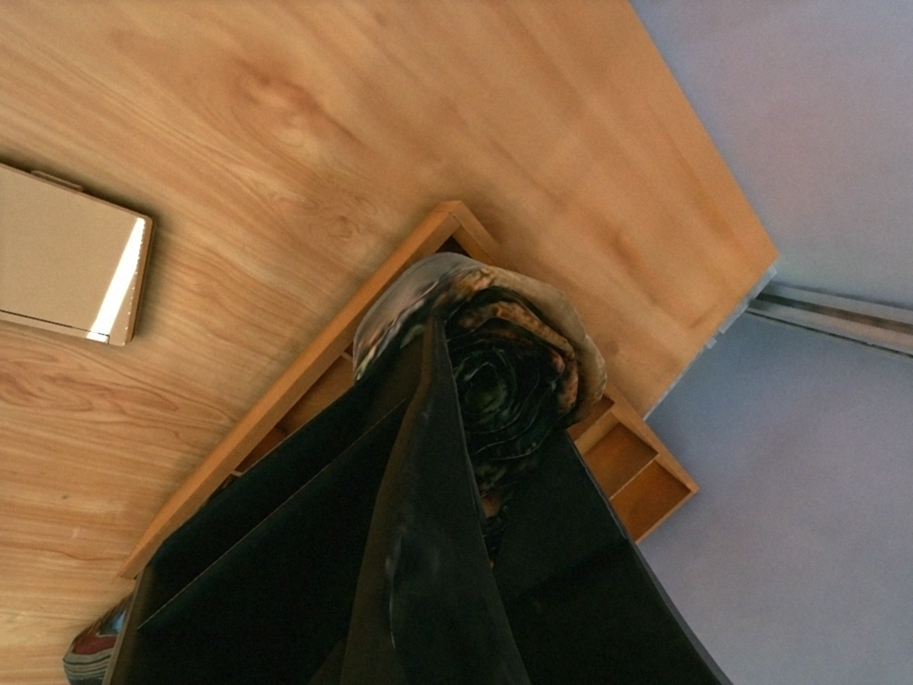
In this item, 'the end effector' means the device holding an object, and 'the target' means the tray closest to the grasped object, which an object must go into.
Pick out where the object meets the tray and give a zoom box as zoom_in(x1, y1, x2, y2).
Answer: zoom_in(230, 100, 610, 480)
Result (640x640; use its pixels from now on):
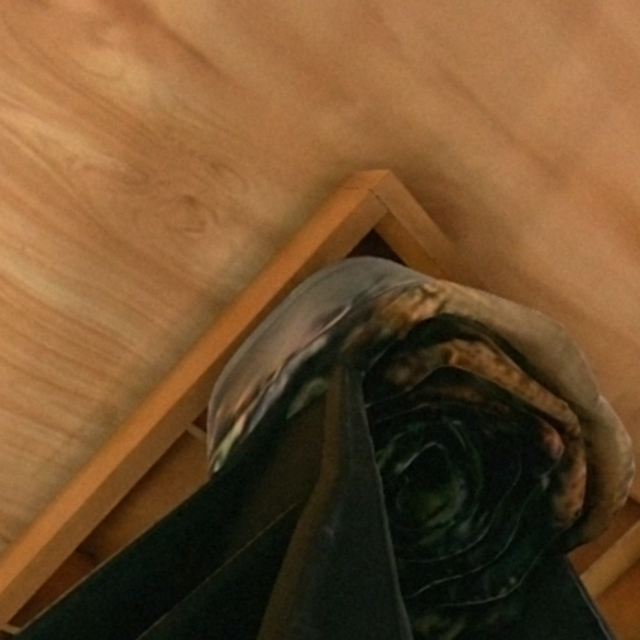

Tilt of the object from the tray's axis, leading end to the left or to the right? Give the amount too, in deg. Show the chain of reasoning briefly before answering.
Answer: Leading end at [362, 408]
50 mm back along its center line: [420, 491]
If it were straight, that would be at [419, 495]
The difference has a component of 0.8 px to the right
At about 4.34 px/mm, that's 0.8 / 4.34 = 0.2 mm
Its tail end leans asin(0.2 / 50) = 0° that way
Final answer: 0 degrees

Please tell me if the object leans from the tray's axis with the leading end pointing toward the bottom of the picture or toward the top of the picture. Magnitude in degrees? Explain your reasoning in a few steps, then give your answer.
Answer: Leading end at [362, 408]
50 mm back along its center line: [420, 491]
If it were straight, that would be at [419, 495]
The difference has a component of 3.4 px toward the top of the picture
At about 3.9 px/mm, that's 3.4 / 3.9 = 0.9 mm
Its tail end leans asin(0.9 / 50) = 1° that way, so its leading end points toward the bottom of the picture
Final answer: Down, 1 degree

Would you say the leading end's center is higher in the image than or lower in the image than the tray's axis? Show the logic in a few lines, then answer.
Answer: Leading end at [362, 408], tray at [384, 405]
Gap along the axis ≈ 3.1 mm
Pushed straight in, it lands at [360, 404]
Its miss has a component of 3.0 px toward the top of the picture
Scale that way ≈ 2.97 px/mm
Offset = 3.0 / 2.97 = 1.0 mm
Final answer: Higher

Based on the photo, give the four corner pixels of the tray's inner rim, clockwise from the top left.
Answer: [388, 207], [546, 390], [381, 555], [189, 423]

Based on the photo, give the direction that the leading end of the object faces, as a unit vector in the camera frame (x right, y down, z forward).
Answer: [-0.29, -0.36, 0.89]

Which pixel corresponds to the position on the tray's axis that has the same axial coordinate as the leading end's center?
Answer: [387, 408]
